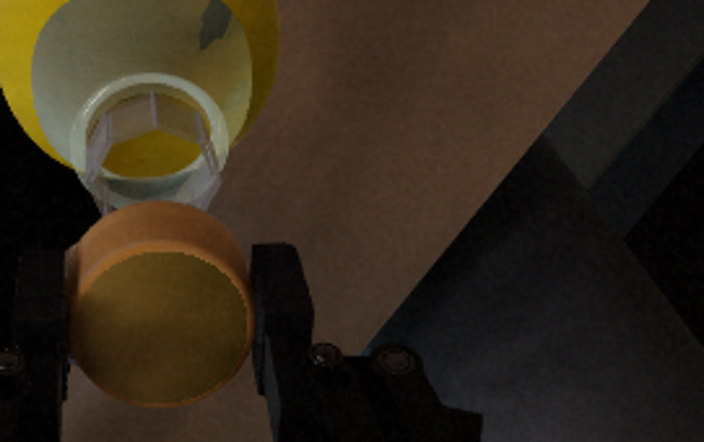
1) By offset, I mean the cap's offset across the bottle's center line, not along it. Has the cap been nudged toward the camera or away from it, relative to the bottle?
Away from it

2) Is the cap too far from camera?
Yes

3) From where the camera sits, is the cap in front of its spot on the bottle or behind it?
behind

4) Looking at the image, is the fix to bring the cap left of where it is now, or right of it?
The fix is to bring it right.

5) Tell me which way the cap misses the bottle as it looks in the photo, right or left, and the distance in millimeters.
Left, 1.8 millimeters

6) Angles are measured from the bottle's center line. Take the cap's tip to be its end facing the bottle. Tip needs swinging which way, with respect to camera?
Toward the camera.
